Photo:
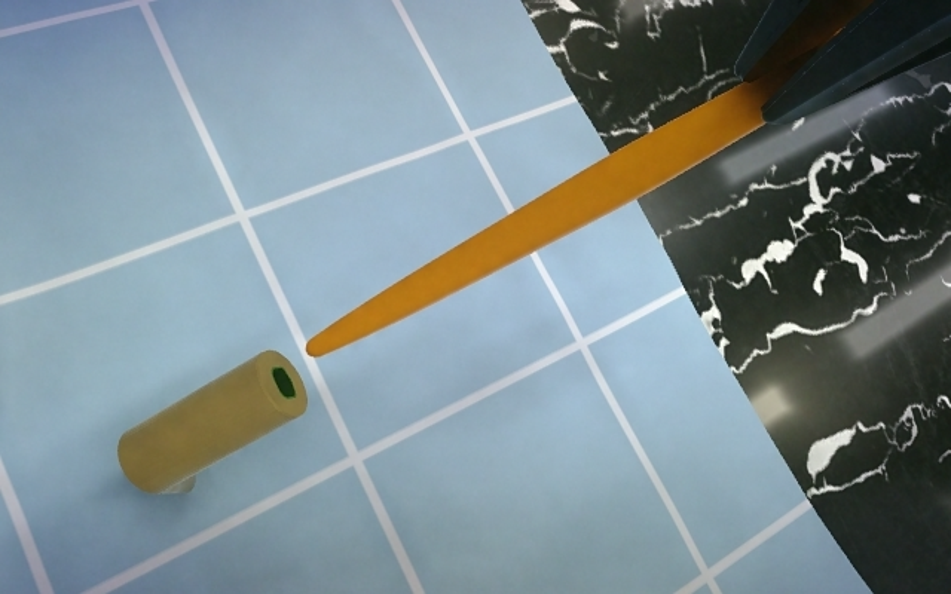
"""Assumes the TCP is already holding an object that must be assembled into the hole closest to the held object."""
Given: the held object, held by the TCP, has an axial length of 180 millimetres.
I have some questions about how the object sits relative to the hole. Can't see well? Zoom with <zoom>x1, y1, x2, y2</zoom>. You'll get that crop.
<zoom>210, 210, 470, 470</zoom>
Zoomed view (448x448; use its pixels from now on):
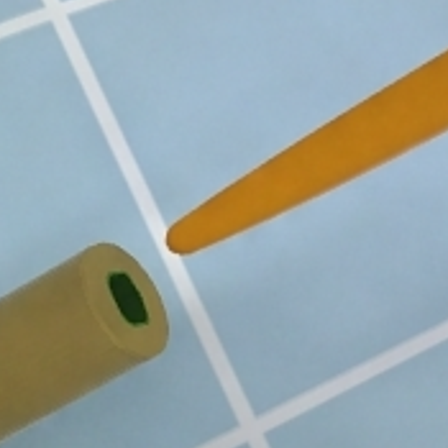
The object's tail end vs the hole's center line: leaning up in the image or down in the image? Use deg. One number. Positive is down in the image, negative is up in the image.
1
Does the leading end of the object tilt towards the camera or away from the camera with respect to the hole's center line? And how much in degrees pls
Towards, 1 degree
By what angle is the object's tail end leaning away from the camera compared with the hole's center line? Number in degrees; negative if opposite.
1
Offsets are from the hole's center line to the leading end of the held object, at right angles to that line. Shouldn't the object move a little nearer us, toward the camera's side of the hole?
No
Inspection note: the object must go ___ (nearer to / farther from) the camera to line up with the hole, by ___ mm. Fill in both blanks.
Farther from, 2 mm
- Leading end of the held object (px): (168, 246)
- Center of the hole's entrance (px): (128, 298)
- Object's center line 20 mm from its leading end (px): (306, 169)
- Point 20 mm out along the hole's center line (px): (261, 223)
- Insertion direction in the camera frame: [-0.86, 0.48, 0.17]
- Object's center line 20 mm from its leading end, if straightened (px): (305, 168)
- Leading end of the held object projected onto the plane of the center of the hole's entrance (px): (110, 279)
